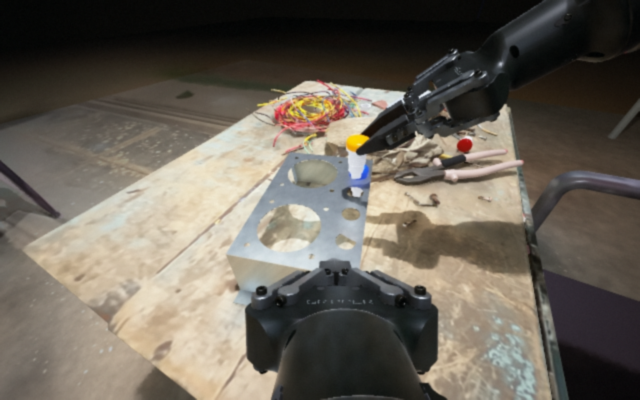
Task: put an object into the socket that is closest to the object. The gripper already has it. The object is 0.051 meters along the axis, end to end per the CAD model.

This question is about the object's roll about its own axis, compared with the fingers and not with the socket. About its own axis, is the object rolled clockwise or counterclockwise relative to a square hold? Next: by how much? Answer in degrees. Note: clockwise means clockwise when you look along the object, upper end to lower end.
Unclear from this view: probably between 1° counterclockwise and 34° counterclockwise. I'd look again from closer, or from another side.

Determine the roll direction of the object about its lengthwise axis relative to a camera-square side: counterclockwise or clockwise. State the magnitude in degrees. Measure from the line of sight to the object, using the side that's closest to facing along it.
Hard to tell from this view: somewhere between 2° counterclockwise and 35° counterclockwise. A closer look or another angle would help.
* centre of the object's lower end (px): (355, 175)
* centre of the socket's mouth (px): (355, 192)
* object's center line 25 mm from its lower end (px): (357, 158)
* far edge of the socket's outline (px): (355, 186)
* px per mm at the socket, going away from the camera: 0.5
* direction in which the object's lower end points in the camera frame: [0.02, 0.74, 0.67]
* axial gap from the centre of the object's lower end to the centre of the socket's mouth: 25.3 mm
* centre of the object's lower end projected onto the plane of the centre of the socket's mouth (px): (354, 191)
